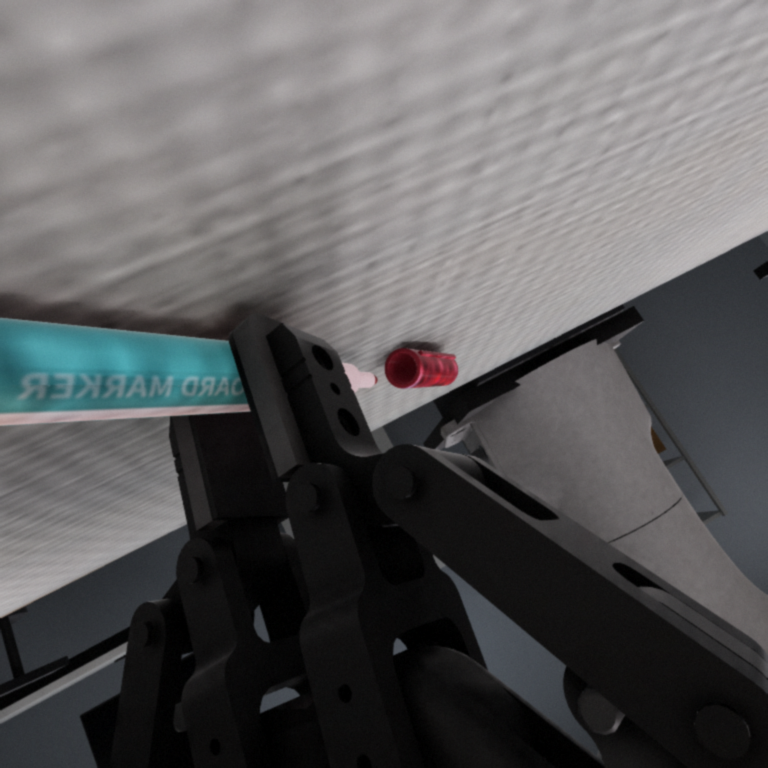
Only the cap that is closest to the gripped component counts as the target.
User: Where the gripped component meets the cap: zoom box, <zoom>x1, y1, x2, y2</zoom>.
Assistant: <zoom>330, 310, 450, 430</zoom>
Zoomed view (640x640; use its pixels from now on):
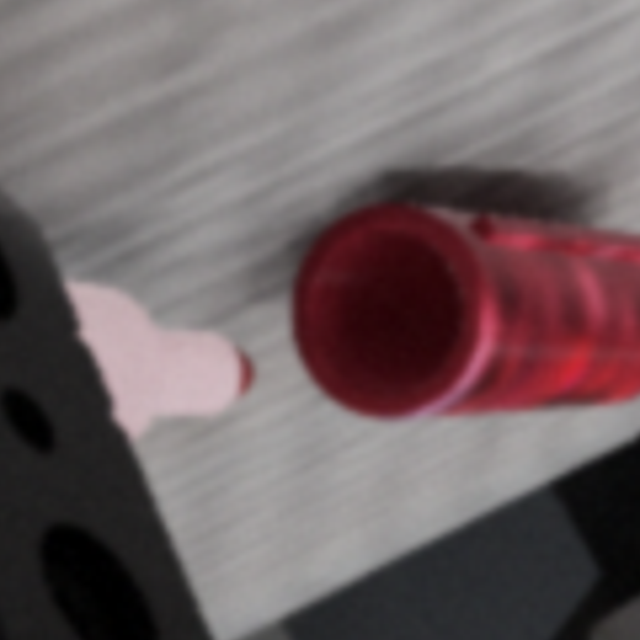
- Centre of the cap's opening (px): [385, 311]
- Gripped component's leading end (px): [241, 373]
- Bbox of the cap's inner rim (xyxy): [312, 230, 459, 392]
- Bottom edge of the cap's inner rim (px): [383, 392]
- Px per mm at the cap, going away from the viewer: 12.7
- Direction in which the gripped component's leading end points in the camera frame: [0.45, 0.00, 0.89]
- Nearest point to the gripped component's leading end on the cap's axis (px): [238, 304]
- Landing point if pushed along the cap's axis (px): [387, 373]
